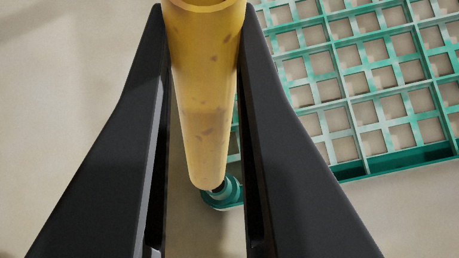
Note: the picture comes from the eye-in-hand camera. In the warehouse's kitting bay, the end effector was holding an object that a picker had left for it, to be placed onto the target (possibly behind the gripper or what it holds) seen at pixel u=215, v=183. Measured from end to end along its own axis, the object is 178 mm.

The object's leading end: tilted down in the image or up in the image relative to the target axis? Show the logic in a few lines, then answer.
Leading end at (207, 172)
50 mm back along its center line: (206, 146)
If it were straight, that would be at (189, 155)
The difference has a component of 8.5 px up in the image
At about 2.16 px/mm, that's 8.5 / 2.16 = 3.9 mm
Its tail end leans asin(3.9 / 50) = 4° that way, so its leading end points down in the image
Answer: down
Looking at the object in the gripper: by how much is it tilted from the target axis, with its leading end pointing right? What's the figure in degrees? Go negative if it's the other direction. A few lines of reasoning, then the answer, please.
Leading end at (207, 172)
50 mm back along its center line: (206, 146)
If it were straight, that would be at (189, 155)
The difference has a component of 16.3 px right
At about 2.18 px/mm, that's 16.3 / 2.18 = 7.5 mm
Its tail end leans asin(7.5 / 50) = 9° that way, so its leading end points left
Answer: -9
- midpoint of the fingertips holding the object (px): (203, 13)
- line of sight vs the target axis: 11°
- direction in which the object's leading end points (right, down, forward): [-0.04, 0.32, 0.95]
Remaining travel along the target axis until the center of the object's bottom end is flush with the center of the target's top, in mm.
Hard to tell from nearly end-on: about 23 to 55 mm. A look from the side would help.
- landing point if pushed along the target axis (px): (216, 182)
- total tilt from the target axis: 10°
